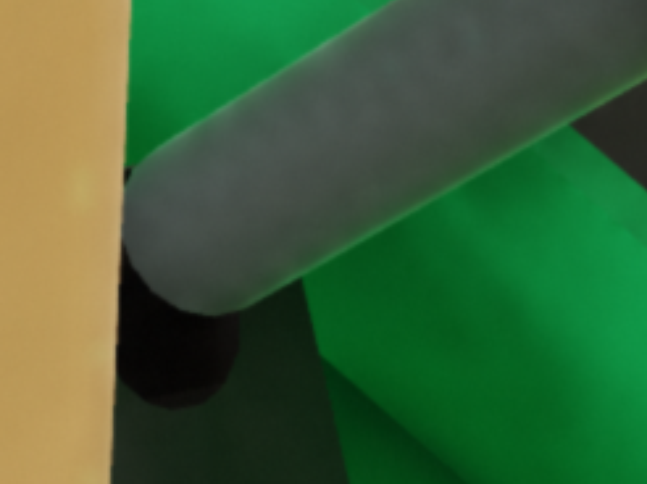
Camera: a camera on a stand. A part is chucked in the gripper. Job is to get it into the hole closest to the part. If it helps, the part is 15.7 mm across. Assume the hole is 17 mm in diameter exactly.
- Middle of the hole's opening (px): (168, 313)
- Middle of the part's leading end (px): (190, 234)
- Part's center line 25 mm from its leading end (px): (338, 145)
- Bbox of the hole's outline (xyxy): [94, 215, 240, 411]
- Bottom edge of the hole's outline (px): (189, 409)
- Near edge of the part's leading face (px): (117, 252)
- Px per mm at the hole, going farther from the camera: 8.3
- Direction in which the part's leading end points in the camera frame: [-0.46, 0.27, 0.85]
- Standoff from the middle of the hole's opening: 5.8 mm
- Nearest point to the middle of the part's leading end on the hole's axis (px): (212, 303)
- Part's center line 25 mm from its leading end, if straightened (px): (388, 189)
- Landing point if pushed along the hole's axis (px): (145, 244)
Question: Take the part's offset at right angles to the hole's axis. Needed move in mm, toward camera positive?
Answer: -0.8 mm
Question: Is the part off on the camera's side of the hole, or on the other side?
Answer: the camera's side
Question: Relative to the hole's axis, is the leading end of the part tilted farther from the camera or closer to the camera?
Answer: Farther
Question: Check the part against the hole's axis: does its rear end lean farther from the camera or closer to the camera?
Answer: Closer
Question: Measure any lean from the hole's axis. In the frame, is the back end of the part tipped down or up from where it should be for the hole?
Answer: up
